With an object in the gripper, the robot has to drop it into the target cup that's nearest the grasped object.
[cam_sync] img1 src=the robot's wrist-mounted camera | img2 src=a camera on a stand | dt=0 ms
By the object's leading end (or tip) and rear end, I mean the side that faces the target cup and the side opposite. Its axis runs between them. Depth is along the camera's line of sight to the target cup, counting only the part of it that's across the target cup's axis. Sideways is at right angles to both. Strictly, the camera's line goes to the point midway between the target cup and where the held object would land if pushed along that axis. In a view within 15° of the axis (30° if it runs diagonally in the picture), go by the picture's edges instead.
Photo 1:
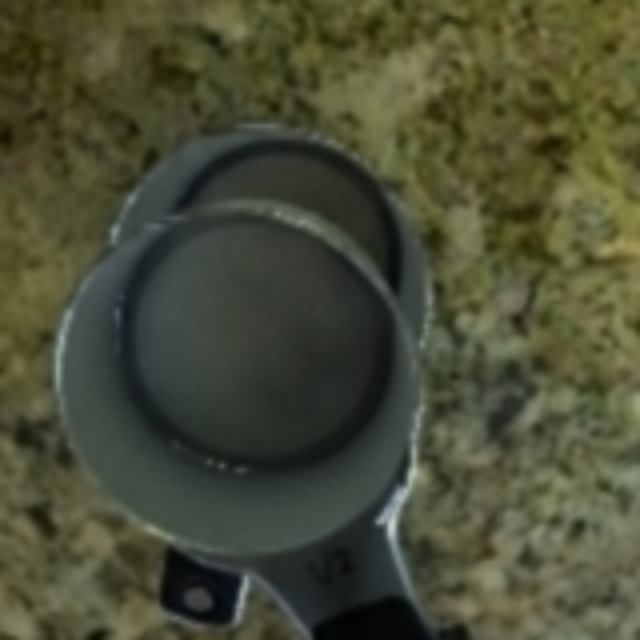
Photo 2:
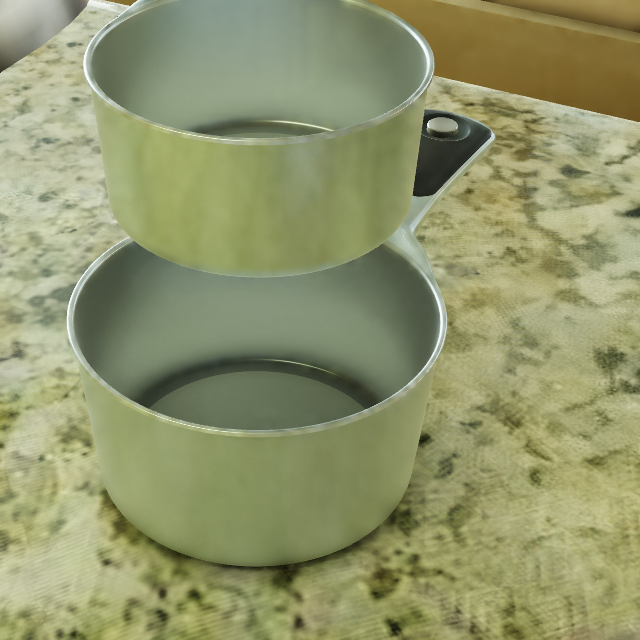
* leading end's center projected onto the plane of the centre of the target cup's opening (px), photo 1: (267, 314)
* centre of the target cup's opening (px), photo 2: (258, 308)
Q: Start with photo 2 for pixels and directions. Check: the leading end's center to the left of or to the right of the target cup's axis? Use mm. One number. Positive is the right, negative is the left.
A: 0.4
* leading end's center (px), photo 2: (260, 196)
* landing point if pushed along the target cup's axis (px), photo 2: (260, 294)
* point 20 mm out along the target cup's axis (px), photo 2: (258, 235)
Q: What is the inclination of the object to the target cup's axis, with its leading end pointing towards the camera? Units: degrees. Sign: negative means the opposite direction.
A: 1
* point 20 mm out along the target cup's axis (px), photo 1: (250, 313)
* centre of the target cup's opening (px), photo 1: (262, 293)
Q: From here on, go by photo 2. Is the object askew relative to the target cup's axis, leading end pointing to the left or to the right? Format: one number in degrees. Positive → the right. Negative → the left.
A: 1
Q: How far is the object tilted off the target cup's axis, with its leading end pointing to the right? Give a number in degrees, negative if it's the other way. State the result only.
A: 1
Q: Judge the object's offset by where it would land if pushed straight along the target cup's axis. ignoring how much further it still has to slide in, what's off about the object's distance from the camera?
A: it's too far
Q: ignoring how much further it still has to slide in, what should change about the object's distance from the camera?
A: make it closer
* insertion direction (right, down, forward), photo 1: [0.04, -0.27, 0.96]
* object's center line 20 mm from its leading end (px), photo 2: (260, 116)
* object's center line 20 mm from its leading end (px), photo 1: (241, 371)
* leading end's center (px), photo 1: (253, 343)
